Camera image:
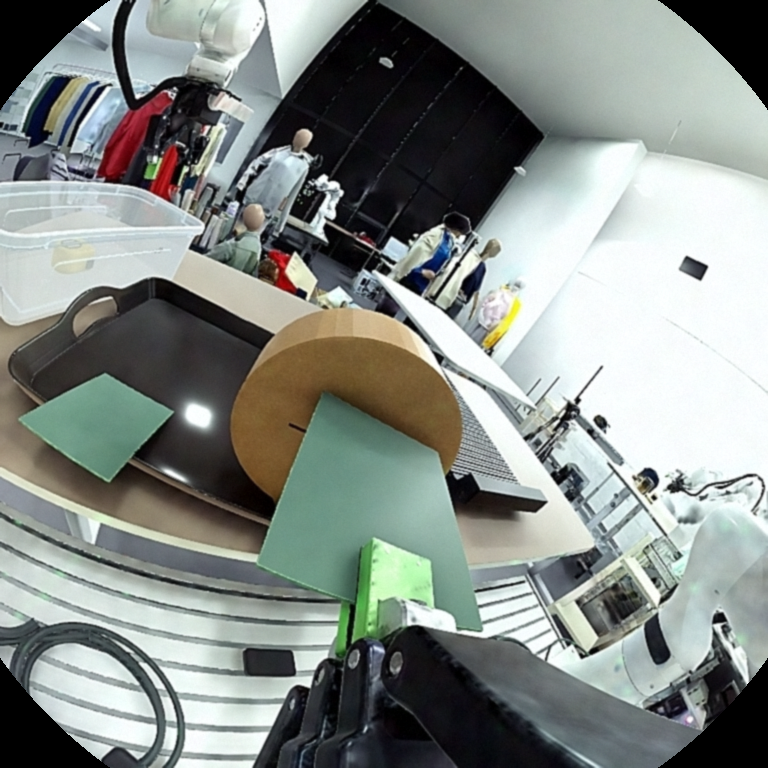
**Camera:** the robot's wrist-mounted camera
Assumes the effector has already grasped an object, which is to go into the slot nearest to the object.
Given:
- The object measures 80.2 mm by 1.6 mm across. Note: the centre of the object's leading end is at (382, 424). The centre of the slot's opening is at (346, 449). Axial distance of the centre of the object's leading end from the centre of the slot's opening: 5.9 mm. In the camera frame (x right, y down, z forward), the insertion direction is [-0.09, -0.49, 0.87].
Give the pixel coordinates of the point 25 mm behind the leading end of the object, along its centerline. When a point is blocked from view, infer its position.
(383, 446)
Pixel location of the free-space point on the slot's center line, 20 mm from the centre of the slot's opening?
(346, 470)
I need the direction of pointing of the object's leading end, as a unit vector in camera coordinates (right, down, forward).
[-0.01, -0.36, 0.93]
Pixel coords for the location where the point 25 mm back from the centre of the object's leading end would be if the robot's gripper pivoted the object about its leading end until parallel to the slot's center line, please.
(387, 452)
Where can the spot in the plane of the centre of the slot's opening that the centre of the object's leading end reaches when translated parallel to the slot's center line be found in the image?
(382, 418)
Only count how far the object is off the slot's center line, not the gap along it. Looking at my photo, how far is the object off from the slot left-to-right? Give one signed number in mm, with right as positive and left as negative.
+23.5 mm
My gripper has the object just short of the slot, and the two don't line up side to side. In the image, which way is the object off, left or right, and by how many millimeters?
Right, 23.5 mm
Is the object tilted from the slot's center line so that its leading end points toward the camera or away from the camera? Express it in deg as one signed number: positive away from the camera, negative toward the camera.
9
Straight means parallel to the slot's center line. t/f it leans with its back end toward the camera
true
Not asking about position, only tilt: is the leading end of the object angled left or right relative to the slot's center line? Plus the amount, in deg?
right, 4 degrees
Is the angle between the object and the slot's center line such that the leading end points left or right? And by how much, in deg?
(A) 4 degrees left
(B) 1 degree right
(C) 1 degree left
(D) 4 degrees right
D
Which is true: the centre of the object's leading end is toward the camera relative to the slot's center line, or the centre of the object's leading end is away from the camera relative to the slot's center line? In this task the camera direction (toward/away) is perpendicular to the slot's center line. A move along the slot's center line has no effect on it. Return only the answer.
toward
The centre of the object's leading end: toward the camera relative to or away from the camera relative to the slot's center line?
toward
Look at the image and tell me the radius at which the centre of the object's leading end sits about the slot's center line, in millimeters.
32.8 mm
